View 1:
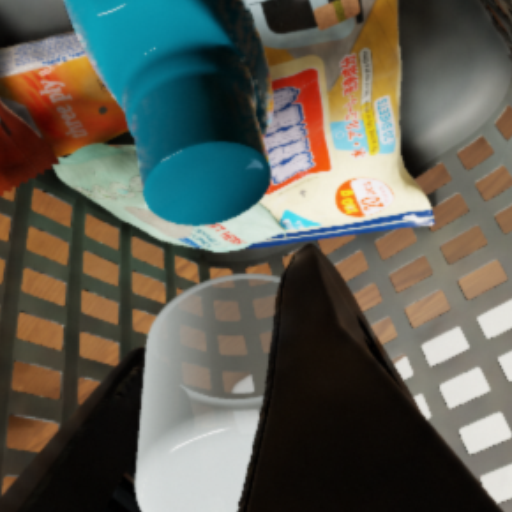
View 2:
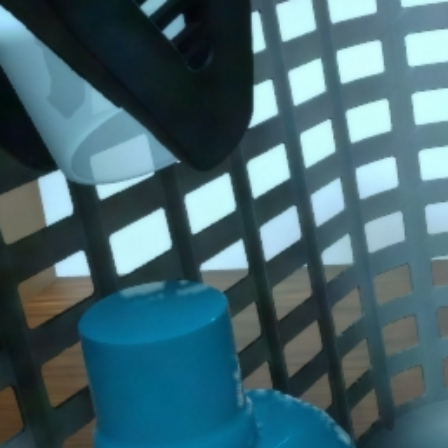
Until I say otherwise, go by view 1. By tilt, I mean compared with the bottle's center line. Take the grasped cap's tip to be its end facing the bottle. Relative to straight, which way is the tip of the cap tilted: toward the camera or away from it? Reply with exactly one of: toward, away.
away
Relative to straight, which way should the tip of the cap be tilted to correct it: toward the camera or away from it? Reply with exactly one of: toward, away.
toward
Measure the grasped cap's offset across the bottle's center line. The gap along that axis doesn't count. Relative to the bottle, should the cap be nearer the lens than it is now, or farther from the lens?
Nearer
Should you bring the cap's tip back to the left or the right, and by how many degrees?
The left, 5°
